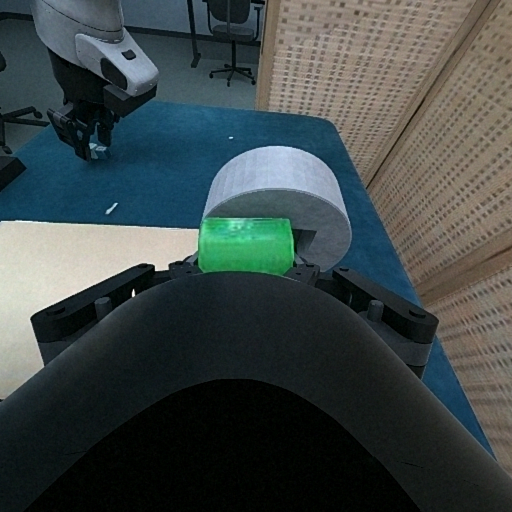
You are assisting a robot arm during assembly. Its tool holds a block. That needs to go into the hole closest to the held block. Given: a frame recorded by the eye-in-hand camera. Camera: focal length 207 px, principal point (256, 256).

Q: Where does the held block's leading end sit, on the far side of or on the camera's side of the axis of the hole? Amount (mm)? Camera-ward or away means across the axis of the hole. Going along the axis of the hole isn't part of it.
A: camera's side, 16 mm

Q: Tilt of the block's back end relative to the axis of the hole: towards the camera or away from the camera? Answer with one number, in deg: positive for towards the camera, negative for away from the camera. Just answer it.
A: +9

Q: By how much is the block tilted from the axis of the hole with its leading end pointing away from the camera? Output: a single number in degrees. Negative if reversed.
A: +9

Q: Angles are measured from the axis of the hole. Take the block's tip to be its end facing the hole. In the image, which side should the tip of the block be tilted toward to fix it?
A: Right

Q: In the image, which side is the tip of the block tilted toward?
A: Left

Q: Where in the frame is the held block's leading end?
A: (246, 247)

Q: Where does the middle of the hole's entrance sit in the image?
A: (272, 249)

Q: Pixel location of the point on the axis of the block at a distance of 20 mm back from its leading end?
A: (246, 265)

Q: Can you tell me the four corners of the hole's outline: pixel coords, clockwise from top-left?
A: (239, 223), (317, 230), (298, 269), (238, 264)

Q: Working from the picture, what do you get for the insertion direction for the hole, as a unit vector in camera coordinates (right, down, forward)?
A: [0.05, -0.82, 0.57]

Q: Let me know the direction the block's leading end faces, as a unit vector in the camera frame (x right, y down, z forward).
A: [-0.02, -0.72, 0.70]

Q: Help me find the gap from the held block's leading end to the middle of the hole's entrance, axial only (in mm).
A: 10 mm

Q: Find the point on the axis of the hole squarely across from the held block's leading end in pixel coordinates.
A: (272, 259)

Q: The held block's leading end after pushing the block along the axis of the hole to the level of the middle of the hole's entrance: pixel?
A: (247, 238)
